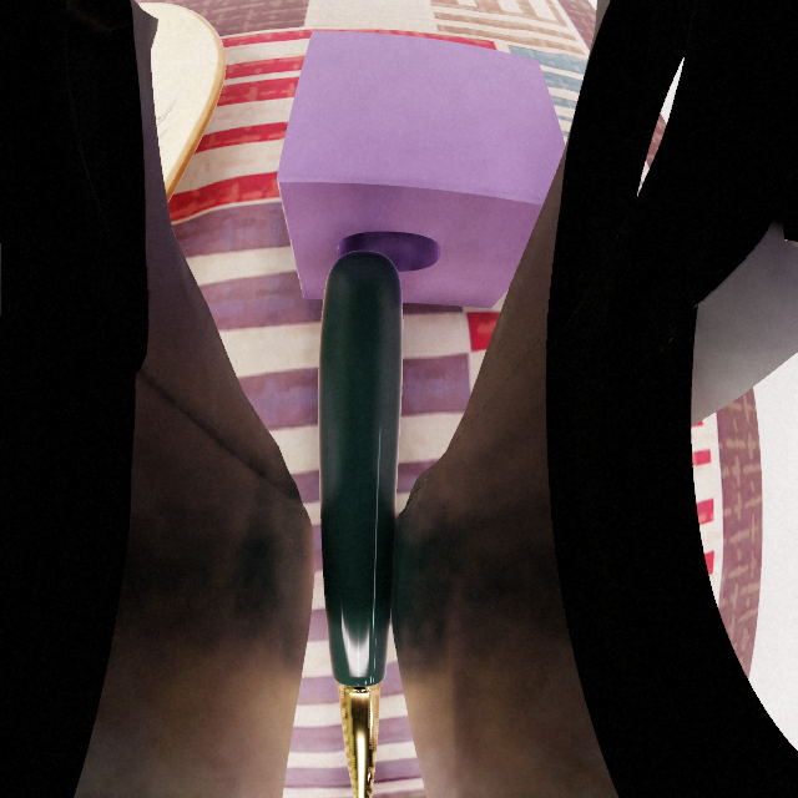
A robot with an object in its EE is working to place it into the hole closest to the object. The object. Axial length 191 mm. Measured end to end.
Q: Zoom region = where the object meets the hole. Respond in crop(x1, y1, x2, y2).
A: crop(160, 180, 500, 520)
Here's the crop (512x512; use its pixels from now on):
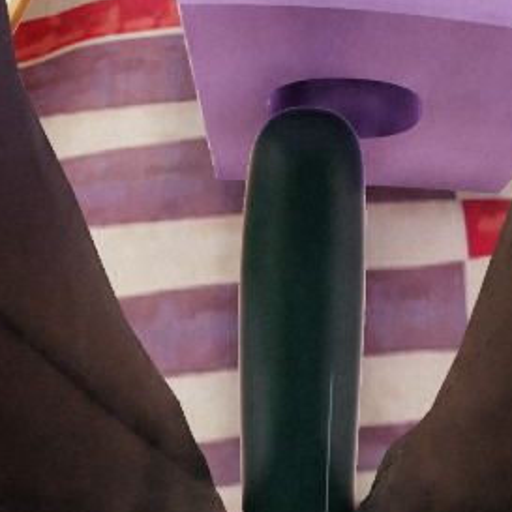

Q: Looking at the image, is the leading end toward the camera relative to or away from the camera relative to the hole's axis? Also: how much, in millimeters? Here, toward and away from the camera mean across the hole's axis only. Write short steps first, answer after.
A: Leading end at (308, 112), hole at (345, 110)
Gap along the axis ≈ 0.3 mm
Pushed straight in, it lands at (309, 111)
Its miss has a component of 1.4 px away from the camera
Scale that way ≈ 3.55 px/mm
Offset = 1.4 / 3.55 = 0.4 mm
Answer: away, 0.4 mm

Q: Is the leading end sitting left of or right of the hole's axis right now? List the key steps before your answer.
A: Leading end at (308, 112), hole at (345, 110)
Gap along the axis ≈ 0.3 mm
Pushed straight in, it lands at (309, 111)
Its miss has a component of 36.0 px left
Scale that way ≈ 7.41 px/mm
Offset = 36.0 / 7.41 = 4.9 mm
Answer: left
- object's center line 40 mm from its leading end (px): (299, 414)
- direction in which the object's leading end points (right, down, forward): [0.01, -0.99, 0.16]
